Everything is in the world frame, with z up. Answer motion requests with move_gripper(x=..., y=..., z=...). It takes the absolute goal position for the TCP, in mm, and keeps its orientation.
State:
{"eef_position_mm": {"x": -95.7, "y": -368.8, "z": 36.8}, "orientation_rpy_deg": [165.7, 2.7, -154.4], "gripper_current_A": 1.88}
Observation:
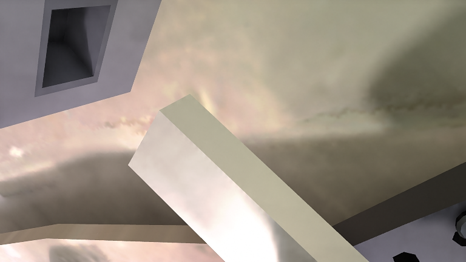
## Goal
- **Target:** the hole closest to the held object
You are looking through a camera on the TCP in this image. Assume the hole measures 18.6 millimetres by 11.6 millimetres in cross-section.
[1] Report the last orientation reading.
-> [165.7, 2.7, -154.4]
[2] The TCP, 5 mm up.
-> move_gripper(x=-95.7, y=-368.8, z=41.8)
